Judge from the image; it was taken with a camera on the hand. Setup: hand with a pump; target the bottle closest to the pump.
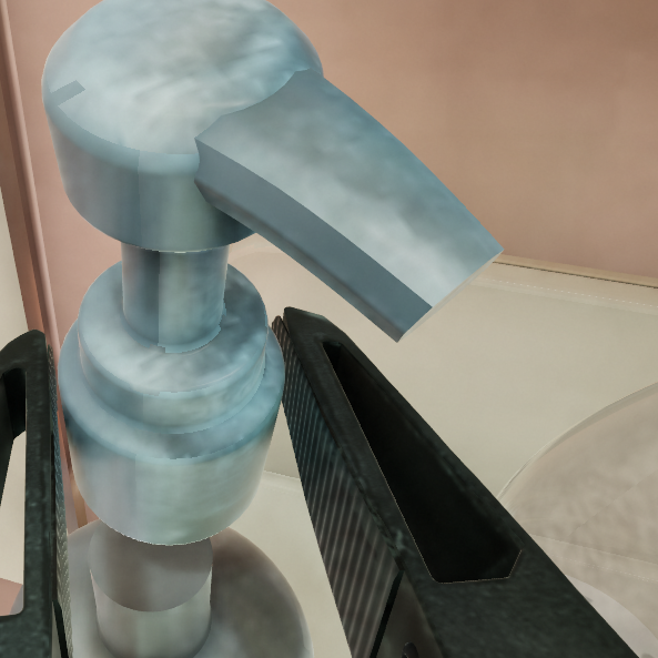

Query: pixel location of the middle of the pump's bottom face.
(166,457)

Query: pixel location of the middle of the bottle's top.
(150,553)

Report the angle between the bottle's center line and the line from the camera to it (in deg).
29 degrees

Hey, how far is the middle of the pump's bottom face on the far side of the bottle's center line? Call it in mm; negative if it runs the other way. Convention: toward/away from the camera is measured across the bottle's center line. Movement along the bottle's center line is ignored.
-1.9

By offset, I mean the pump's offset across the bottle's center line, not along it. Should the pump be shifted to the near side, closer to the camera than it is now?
No

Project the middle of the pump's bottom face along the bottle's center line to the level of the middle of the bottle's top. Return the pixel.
(168,561)

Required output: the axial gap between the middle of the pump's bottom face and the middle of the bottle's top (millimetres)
33.9 mm

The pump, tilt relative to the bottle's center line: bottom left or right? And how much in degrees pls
Left, 1 degree

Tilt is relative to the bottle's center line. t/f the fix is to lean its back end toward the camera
false

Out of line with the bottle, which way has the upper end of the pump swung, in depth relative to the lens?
Toward the lens

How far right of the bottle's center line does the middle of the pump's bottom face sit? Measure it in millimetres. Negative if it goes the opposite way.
3.4

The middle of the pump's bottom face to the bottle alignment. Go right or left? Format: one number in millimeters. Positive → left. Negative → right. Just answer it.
3.4

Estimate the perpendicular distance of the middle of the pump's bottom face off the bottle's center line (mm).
3.9 mm
